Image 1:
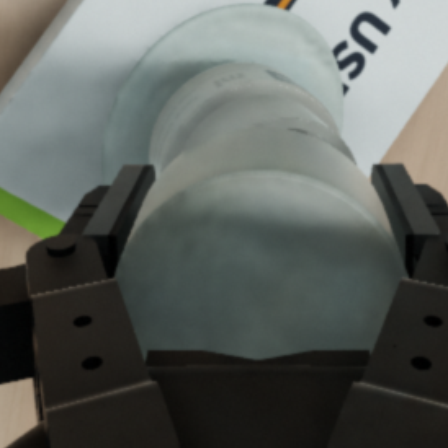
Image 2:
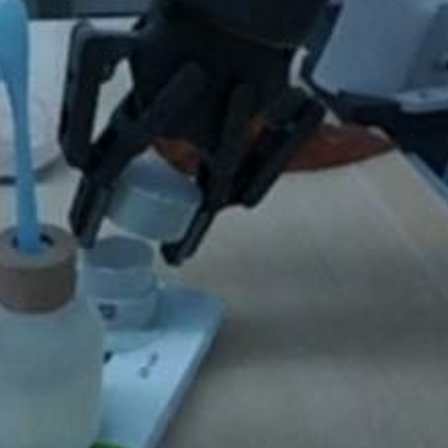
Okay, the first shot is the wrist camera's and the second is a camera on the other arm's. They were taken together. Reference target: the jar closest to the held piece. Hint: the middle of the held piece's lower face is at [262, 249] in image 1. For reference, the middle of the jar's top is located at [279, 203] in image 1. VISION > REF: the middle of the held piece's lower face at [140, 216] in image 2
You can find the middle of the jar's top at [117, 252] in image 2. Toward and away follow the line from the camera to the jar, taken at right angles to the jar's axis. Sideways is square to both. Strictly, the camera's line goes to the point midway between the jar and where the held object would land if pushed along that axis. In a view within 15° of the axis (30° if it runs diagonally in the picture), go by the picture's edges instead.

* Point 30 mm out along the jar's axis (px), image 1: [328, 269]
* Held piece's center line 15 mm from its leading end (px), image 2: [151, 191]
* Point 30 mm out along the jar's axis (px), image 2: [120, 204]
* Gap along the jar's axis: 22.6 mm
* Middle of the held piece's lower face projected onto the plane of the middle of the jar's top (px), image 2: [137, 252]
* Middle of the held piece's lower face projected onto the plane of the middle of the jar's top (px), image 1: [232, 201]
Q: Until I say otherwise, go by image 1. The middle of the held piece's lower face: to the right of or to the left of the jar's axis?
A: Left
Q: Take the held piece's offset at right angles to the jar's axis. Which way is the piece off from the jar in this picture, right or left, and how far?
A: Left, 8.8 mm
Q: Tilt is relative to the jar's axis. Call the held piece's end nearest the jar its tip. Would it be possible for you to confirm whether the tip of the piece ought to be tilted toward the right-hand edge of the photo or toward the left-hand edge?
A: It ought to be tilted toward the left-hand edge.
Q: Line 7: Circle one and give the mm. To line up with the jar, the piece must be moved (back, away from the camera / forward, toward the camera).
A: Back, away from the camera, 8.1 mm
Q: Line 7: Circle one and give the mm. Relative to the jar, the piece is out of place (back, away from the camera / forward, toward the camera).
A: Forward, toward the camera, 8.1 mm
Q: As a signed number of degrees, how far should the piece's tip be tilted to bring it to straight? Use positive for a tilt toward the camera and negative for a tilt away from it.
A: +11°
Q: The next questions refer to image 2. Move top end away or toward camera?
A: toward
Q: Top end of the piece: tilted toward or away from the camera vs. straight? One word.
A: away
